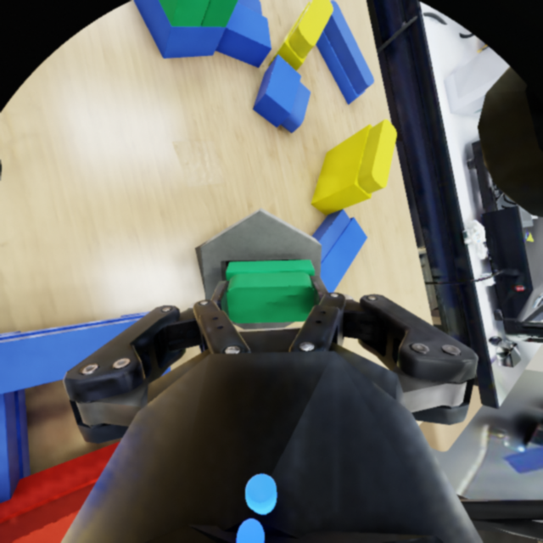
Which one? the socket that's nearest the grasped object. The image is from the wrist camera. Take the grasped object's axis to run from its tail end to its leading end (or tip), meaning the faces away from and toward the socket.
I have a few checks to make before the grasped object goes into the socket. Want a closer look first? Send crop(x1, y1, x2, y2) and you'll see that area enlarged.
crop(160, 200, 340, 380)
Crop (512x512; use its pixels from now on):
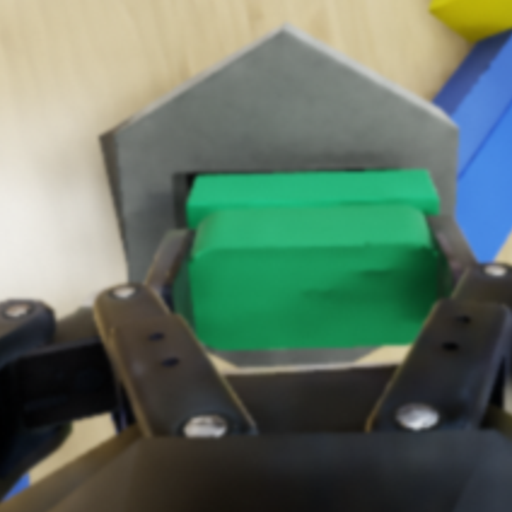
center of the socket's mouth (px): [289, 226]
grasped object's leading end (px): [313, 224]
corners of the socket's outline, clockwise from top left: [171, 172], [403, 168], [401, 278], [180, 282]
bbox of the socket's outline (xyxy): [171, 168, 403, 282]
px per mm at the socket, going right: 3.5
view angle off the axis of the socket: 19.3 deg
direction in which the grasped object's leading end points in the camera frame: [-0.02, -0.41, 0.91]
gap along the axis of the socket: 0.7 cm
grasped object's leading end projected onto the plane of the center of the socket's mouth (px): [312, 216]
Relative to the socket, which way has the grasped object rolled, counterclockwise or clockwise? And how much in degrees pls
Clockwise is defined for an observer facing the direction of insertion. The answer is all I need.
0.4 deg counterclockwise
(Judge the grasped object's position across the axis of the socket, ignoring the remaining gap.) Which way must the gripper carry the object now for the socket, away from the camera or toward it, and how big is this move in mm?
Away from the camera, 3 mm.
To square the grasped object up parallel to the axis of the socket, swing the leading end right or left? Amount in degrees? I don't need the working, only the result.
0.5 deg right
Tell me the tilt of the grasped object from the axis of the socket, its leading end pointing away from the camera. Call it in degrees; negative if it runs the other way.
-6.6
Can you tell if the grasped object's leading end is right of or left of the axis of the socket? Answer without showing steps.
right
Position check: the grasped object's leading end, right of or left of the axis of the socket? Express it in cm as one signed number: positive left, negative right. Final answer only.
-0.7
